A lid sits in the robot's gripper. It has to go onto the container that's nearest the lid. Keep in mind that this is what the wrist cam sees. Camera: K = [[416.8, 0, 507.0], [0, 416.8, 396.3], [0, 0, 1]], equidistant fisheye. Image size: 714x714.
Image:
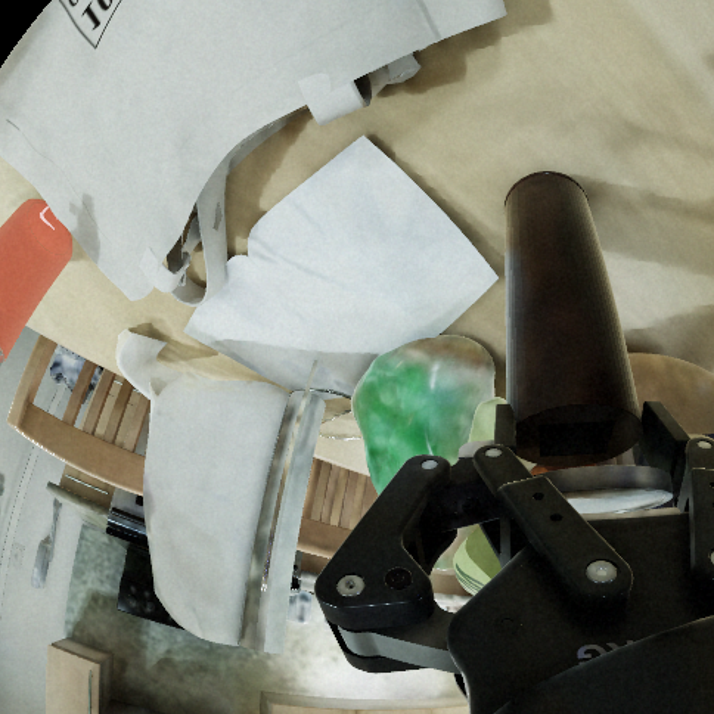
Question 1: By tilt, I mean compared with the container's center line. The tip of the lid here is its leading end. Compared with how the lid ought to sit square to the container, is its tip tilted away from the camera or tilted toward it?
Toward it
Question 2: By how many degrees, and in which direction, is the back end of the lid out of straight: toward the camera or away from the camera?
8°, away from the camera
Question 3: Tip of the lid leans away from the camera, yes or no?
No
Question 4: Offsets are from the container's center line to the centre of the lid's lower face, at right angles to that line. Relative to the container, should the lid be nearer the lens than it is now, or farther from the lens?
Farther
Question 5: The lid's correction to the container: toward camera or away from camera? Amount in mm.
Away from camera, 9 mm.
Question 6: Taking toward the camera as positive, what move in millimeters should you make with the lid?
-9 mm
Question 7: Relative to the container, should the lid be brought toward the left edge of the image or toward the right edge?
It should be brought toward the left edge.
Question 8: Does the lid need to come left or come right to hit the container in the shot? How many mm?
Left, 4 mm
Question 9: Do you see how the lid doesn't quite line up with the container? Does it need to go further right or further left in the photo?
It needs to go further left.
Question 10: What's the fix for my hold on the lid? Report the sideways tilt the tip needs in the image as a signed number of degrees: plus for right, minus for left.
-2°
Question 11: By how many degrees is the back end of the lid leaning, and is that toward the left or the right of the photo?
2°, toward the left.
